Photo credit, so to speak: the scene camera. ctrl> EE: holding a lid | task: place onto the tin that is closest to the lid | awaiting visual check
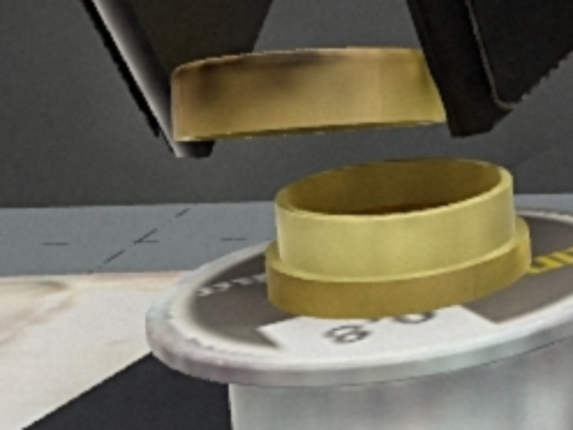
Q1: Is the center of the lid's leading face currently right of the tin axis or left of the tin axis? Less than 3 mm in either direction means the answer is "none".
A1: Left

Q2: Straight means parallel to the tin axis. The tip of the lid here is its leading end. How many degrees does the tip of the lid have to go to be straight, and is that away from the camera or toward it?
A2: 12.9°, away from the camera

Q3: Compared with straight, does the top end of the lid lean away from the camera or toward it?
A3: away
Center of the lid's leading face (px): (315, 130)
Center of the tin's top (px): (395, 185)
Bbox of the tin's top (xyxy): [275, 157, 511, 218]
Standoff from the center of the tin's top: 7.1 mm
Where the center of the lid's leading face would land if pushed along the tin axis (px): (320, 190)
